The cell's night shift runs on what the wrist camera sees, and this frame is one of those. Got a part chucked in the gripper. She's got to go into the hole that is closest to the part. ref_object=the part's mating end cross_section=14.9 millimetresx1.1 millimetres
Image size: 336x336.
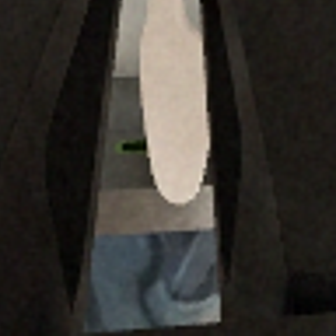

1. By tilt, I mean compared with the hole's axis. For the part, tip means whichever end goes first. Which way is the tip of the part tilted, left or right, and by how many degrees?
Right, 3 degrees

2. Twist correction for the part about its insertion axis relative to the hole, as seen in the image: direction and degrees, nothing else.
counterclockwise 8°

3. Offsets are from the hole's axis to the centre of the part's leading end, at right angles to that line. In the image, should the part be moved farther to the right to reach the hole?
No

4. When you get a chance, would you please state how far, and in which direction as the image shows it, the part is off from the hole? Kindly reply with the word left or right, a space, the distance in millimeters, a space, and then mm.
right 11 mm

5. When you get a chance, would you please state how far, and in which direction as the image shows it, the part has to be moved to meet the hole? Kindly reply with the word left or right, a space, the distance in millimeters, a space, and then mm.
left 11 mm

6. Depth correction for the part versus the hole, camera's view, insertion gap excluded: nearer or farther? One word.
farther

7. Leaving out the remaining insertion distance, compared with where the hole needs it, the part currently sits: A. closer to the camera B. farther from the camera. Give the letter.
A
